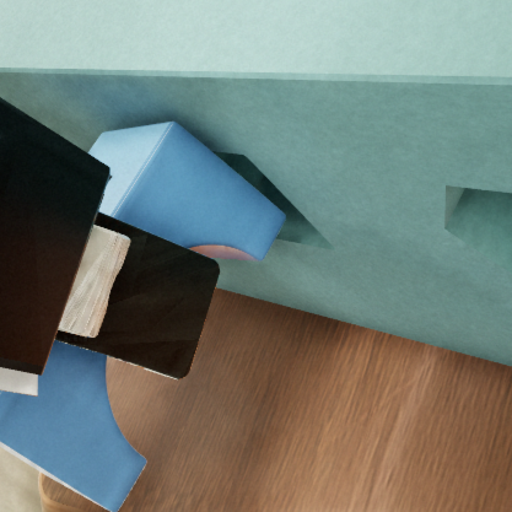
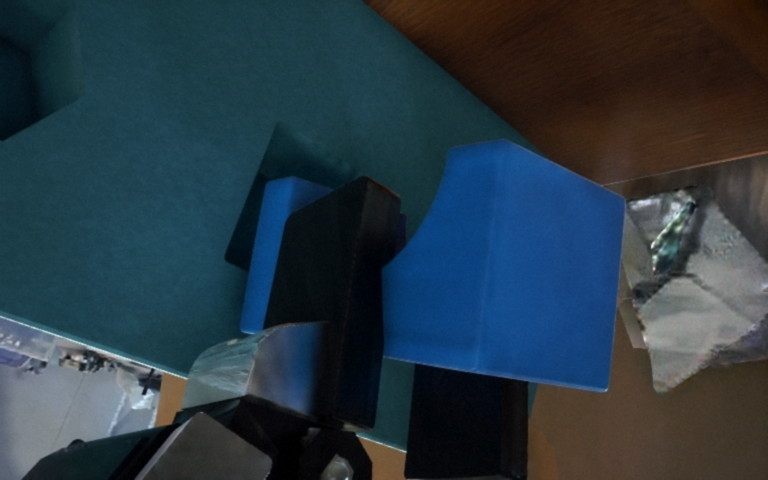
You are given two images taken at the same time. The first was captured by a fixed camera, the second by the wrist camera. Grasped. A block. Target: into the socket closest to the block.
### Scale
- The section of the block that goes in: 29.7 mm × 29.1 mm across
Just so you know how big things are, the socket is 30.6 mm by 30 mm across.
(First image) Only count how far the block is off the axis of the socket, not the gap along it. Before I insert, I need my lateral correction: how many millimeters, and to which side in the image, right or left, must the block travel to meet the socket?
10 mm, right
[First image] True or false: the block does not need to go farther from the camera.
False
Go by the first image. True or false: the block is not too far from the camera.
True
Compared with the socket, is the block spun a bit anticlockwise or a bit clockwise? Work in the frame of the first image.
anticlockwise
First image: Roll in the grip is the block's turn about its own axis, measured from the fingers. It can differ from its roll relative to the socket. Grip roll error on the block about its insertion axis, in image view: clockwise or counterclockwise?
counterclockwise
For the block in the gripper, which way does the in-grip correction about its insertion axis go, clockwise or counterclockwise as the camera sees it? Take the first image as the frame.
clockwise
